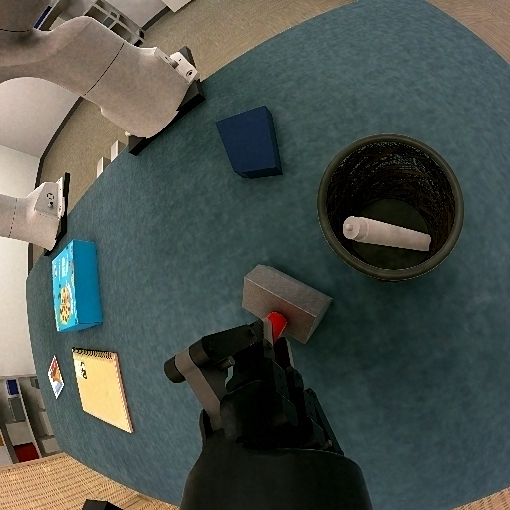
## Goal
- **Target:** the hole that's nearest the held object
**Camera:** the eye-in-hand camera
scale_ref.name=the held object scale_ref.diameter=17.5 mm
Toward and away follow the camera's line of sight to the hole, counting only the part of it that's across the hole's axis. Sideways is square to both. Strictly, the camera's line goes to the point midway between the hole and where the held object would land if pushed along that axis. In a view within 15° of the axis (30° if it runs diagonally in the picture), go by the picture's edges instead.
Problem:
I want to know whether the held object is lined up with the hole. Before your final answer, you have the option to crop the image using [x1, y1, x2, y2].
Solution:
[240, 270, 340, 370]
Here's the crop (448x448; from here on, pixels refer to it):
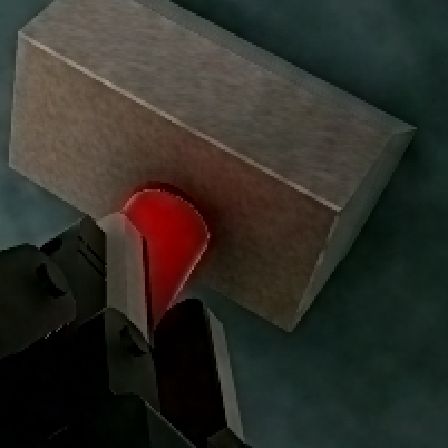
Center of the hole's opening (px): [170, 217]
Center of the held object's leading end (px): [169, 220]
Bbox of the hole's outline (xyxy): [132, 180, 210, 252]
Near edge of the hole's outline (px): [189, 195]
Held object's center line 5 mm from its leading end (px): [158, 237]
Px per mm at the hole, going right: 5.0
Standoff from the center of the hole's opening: 2.0 mm
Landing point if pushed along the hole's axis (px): [175, 214]
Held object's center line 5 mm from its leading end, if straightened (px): [156, 236]
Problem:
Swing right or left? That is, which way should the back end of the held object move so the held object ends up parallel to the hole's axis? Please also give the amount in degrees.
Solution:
Left, 6°
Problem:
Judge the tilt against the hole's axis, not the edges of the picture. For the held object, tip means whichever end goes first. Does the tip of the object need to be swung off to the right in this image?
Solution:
Yes.
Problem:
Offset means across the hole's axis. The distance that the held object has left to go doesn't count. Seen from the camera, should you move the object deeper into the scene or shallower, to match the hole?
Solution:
Deeper
